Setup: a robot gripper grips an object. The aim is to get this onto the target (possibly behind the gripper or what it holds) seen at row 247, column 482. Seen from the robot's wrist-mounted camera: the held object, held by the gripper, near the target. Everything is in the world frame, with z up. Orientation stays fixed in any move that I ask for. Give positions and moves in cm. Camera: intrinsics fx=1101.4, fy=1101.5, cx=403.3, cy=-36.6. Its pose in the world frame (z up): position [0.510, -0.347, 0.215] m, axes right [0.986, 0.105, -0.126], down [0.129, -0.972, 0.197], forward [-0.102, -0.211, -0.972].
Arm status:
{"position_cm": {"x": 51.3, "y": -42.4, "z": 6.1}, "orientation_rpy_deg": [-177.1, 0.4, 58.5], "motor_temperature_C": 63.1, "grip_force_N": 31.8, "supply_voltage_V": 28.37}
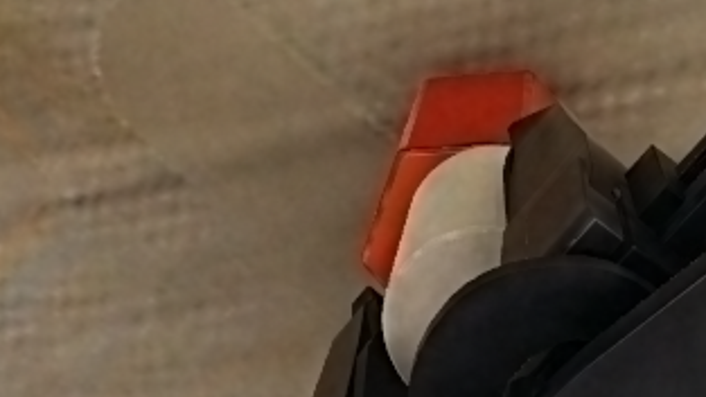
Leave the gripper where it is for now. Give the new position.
{"x": 51.3, "y": -42.4, "z": 6.1}

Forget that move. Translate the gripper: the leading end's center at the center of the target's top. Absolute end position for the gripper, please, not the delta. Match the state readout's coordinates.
{"x": 51.1, "y": -43.2, "z": 5.1}

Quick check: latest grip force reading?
31.8 N
